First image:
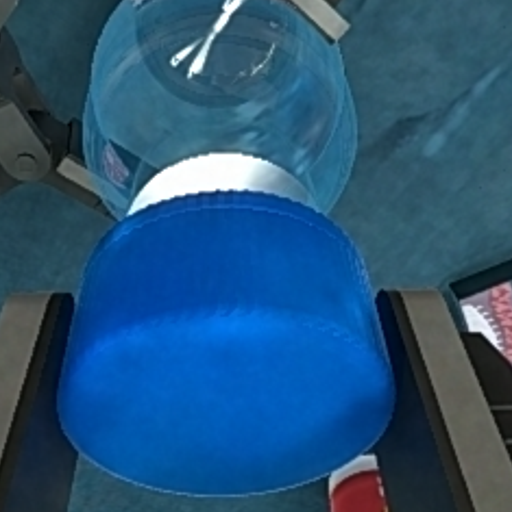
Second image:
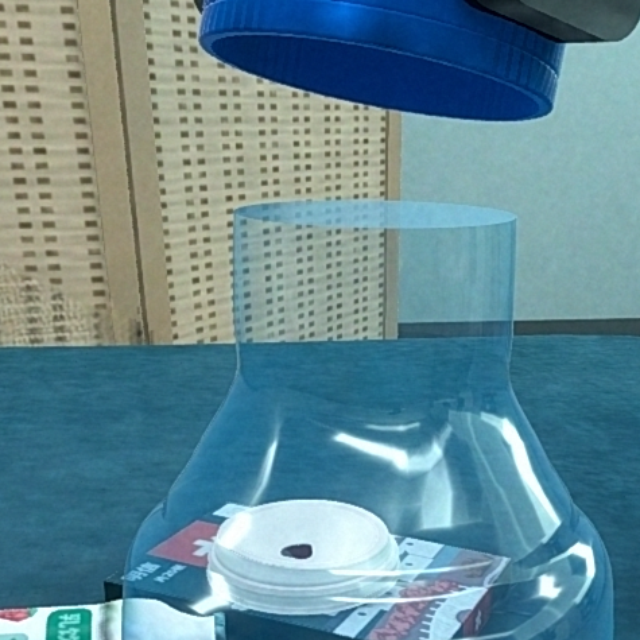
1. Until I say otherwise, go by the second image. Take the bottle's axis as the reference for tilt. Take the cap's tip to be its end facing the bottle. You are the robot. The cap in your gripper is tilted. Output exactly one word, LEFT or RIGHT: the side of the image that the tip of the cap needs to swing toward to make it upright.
RIGHT
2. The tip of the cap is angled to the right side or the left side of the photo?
It is angled to the left side.
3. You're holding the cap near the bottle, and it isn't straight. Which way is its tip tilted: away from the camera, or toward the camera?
toward
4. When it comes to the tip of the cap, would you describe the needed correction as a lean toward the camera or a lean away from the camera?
Away
